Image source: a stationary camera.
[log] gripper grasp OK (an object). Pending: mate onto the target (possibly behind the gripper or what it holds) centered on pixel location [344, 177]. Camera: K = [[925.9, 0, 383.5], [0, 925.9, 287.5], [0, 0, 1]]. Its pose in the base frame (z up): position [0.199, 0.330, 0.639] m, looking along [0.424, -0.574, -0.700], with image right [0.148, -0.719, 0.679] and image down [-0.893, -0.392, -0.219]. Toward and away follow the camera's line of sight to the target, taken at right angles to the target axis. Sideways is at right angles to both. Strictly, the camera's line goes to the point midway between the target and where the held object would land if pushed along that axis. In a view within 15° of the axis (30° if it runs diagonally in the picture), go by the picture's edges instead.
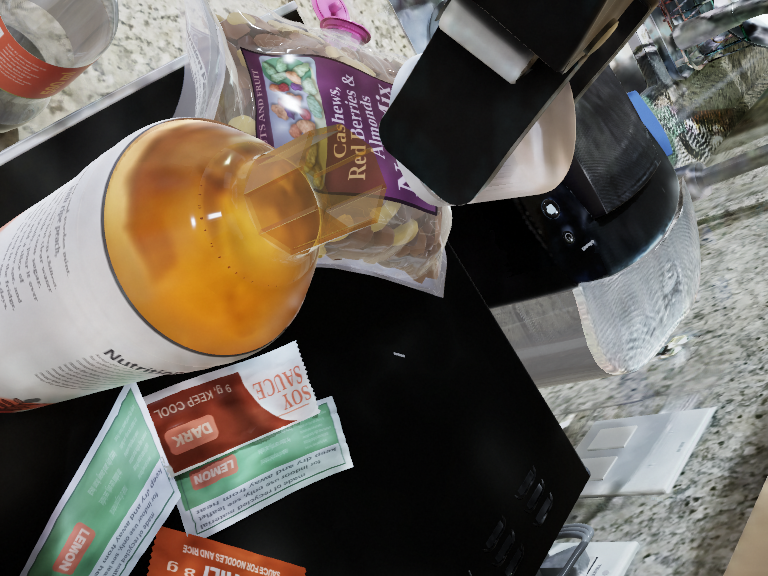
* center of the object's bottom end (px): (435, 130)
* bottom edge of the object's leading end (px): (454, 204)
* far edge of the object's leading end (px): (472, 112)
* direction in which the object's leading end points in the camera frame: [-0.78, 0.06, 0.62]
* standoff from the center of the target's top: 0.029 m
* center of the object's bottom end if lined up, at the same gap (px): (438, 133)
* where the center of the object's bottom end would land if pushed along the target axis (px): (342, 174)

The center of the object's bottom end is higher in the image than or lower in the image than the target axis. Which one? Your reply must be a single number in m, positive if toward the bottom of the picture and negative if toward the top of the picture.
-0.001

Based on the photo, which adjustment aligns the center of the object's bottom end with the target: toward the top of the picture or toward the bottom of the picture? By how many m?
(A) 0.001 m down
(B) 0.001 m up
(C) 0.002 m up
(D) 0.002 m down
A

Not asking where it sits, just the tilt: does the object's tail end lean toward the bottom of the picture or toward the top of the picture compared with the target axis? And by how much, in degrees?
down, 12 degrees

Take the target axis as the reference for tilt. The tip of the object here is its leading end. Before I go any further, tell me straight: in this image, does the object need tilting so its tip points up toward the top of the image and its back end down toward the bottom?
No

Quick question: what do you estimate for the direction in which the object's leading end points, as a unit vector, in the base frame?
[0.10, 0.19, -0.98]

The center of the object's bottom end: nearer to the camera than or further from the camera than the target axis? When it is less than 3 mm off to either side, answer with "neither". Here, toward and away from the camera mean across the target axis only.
neither

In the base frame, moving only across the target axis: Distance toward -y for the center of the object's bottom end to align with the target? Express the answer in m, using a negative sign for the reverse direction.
0.001

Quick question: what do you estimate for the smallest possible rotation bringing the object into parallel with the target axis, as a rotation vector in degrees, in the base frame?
[-11, 6, 0]

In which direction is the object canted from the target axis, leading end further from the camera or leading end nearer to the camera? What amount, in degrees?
nearer, 3 degrees

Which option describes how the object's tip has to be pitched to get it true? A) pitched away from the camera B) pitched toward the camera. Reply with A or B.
A

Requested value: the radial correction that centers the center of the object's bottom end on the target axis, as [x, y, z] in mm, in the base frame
[-0.2, -0.9, 0.0]
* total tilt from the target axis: 12 degrees
